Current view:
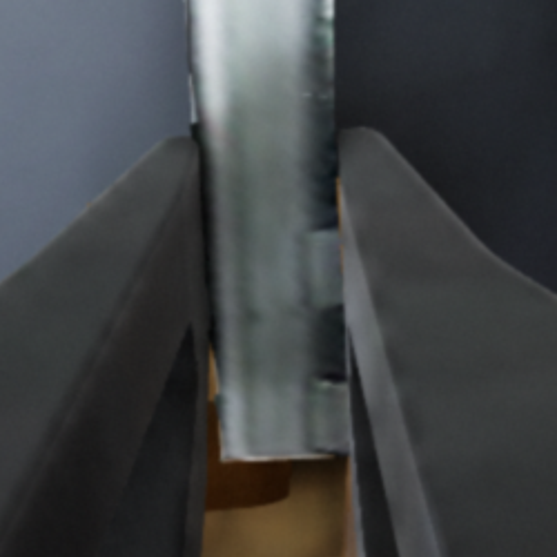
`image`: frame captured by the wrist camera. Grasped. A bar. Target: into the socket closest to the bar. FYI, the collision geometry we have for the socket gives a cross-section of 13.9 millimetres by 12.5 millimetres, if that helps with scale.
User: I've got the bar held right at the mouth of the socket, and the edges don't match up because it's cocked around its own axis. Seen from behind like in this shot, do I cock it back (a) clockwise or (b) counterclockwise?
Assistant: a
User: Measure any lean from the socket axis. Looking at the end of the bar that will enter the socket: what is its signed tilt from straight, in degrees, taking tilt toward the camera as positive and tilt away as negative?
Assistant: 2.8°
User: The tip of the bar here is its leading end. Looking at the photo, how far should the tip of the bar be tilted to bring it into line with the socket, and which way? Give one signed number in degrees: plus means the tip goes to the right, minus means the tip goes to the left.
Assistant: 6.6°
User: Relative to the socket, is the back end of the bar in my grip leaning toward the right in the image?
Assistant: Yes
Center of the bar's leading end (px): [284, 422]
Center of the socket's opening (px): [217, 452]
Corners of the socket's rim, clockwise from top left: [154, 405], [300, 392], [287, 505], [126, 518]
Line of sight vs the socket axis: 54.7°
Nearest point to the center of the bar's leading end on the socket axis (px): [213, 432]
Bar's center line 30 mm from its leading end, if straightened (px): [227, 78]
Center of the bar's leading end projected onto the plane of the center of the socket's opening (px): [287, 442]
